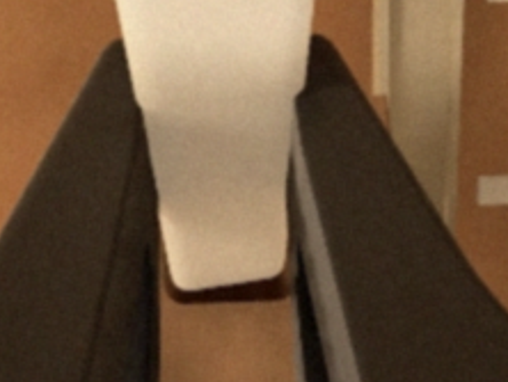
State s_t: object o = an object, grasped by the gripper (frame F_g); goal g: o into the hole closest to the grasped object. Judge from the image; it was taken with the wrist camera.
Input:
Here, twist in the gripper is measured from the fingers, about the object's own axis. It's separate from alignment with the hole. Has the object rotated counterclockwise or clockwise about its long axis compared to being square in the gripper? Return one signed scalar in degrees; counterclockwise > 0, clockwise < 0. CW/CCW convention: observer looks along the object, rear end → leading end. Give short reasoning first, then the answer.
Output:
Across its leading end, its midline runs from [169, 261] to [280, 243]
Square in the fingers, that would run from [169, 254] to [280, 251]
So it's rolled about 8° counterclockwise
Answer: 8
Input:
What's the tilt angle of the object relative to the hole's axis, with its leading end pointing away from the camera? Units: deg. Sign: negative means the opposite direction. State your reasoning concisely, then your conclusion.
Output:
If it were straight, the object would be seen about 22° from end-on
It's seen about 15° from end-on
Its rear end leans 22 - 15 = 7° toward the camera, so its leading end points away from the camera
Answer: 7
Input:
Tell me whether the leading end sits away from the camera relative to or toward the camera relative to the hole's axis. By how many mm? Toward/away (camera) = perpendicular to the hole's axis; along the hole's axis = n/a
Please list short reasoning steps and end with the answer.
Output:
Leading end at [225, 252], hole at [229, 258]
Gap along the axis ≈ 0.8 mm
Pushed straight in, it lands at [225, 255]
Its miss has a component of 2.7 px away from the camera
Scale that way ≈ 9.14 px/mm
Offset = 2.7 / 9.14 = 0.3 mm
Answer: Away, 0.3 mm
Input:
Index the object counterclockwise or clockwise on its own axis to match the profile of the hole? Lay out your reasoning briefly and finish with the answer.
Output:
Across its leading end, its midline runs from [169, 261] to [280, 243]
Matched to the hole, that would run from [169, 254] to [280, 250]
So it's rolled about 7° counterclockwise
Answer: Clockwise
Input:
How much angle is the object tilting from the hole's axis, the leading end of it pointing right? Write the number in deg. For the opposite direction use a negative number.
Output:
0
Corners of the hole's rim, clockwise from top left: [162, 217], [292, 213], [298, 300], [163, 304]
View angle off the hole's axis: 22°
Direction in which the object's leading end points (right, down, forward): [0.04, 0.43, 0.90]
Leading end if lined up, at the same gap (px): [229, 255]
